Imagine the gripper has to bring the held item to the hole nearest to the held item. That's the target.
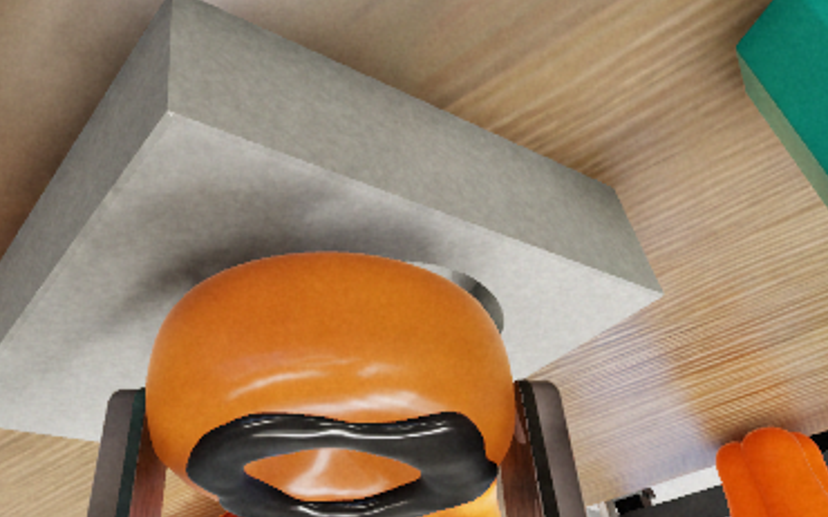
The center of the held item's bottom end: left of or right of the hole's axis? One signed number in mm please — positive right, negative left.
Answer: -5
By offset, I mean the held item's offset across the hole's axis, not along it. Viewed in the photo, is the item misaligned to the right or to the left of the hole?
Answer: Left
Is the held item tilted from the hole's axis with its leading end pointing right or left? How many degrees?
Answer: 6° right
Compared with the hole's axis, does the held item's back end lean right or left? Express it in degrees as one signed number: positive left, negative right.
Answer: 6
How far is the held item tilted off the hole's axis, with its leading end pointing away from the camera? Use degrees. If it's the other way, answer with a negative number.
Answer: -1
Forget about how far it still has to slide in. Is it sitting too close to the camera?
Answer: Yes
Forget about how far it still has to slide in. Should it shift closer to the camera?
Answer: No
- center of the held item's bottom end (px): (329, 329)
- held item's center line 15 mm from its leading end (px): (331, 413)
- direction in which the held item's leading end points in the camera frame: [-0.01, -0.75, 0.66]
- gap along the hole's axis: 9 mm
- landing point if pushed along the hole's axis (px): (323, 284)
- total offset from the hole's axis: 25 mm
